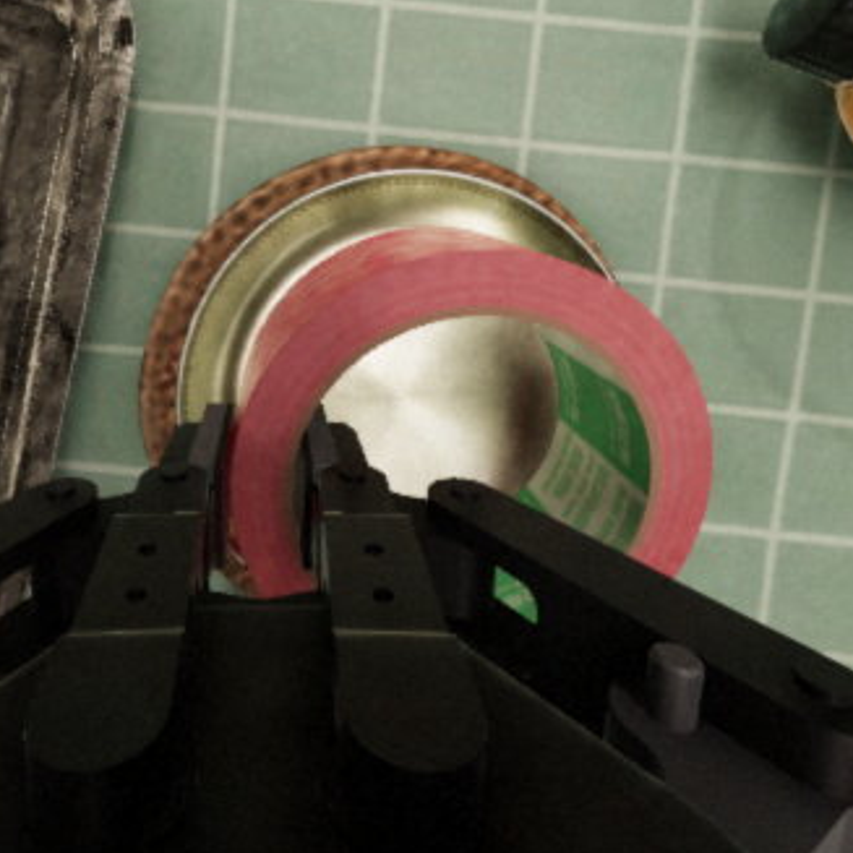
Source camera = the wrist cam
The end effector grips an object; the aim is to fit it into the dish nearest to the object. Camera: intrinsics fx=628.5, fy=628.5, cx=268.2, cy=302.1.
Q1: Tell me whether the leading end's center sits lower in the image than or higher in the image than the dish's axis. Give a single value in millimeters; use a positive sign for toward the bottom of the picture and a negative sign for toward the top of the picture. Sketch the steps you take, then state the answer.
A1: Leading end at (421, 411), dish at (412, 407)
Gap along the axis ≈ 10.4 mm
Pushed straight in, it lands at (413, 403)
Its miss has a component of 4.3 px toward the top of the picture
Scale that way ≈ 3.38 px/mm
Offset = 4.3 / 3.38 = 1.3 mm
So: -1.3
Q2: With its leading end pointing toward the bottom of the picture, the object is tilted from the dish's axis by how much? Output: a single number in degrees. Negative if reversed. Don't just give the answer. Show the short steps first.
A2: Leading end at (421, 411)
30 mm back along its center line: (452, 462)
If it were straight, that would be at (452, 441)
The difference has a component of 21.6 px toward the bottom of the picture
At about 4.3 px/mm, that's 21.6 / 4.3 = 5.0 mm
Its rear end leans asin(5.0 / 30) = 10° that way, so its leading end points toward the top of the picture
So: -10
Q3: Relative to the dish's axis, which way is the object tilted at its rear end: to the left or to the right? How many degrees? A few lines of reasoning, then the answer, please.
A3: Leading end at (421, 411)
30 mm back along its center line: (452, 462)
If it were straight, that would be at (452, 441)
The difference has a component of 1.1 px to the right
At about 4.37 px/mm, that's 1.1 / 4.37 = 0.3 mm
Its rear end leans asin(0.3 / 30) = 1° that way, so its leading end points to the left
So: 1° right
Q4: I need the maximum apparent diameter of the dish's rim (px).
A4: 456
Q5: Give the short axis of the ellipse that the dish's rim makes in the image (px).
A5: 446
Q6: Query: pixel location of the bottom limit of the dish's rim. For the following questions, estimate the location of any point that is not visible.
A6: (409, 628)
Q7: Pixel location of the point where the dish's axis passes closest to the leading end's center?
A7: (420, 415)
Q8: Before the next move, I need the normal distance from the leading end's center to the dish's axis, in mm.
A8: 1.3
